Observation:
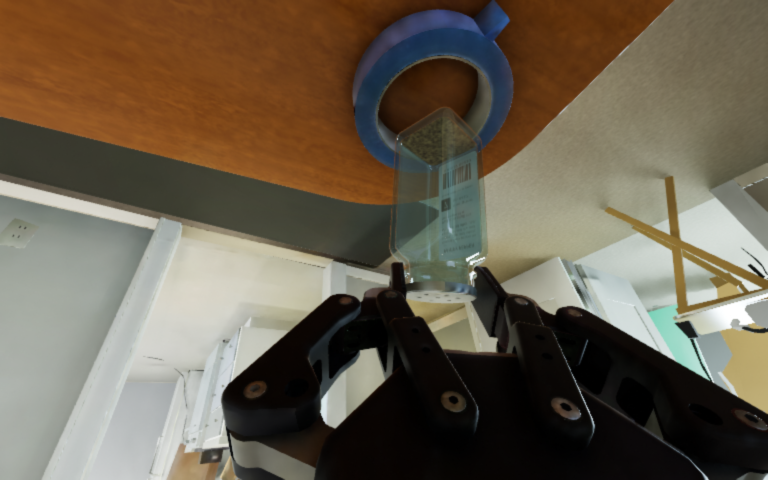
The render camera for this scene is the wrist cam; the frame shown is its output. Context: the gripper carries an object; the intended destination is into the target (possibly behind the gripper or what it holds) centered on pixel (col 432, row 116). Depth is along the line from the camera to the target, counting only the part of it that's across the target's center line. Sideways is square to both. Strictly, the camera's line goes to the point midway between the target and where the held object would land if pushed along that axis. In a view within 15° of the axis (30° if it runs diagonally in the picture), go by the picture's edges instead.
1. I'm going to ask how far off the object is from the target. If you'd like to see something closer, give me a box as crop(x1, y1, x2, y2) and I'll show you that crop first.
crop(210, 0, 660, 450)
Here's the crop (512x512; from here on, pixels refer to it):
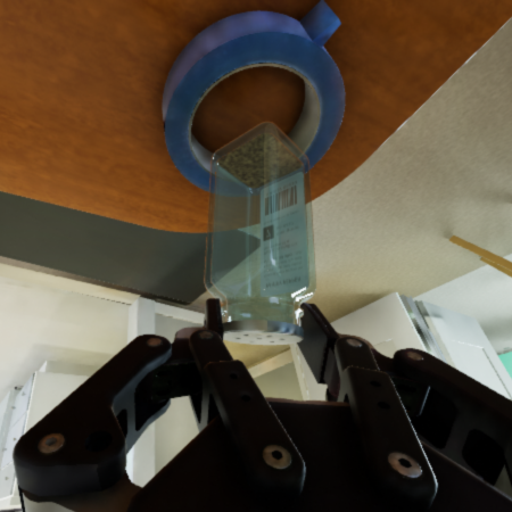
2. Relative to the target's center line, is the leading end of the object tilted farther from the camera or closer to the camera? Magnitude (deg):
Closer, 10°
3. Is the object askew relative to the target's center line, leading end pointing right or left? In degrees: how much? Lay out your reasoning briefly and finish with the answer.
Leading end at (259, 155)
50 mm back along its center line: (259, 233)
If it were straight, that would be at (278, 219)
The difference has a component of 22.7 px left
At about 2.02 px/mm, that's 22.7 / 2.02 = 11.2 mm
Its back end leans asin(11.2 / 50) = 13° that way, so its leading end points right
Final answer: Right, 13°
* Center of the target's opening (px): (253, 132)
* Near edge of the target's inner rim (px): (235, 71)
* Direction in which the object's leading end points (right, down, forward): [0.07, -0.94, 0.34]
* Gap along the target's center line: 21.6 mm
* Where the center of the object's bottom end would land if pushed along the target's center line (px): (253, 133)
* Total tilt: 17°
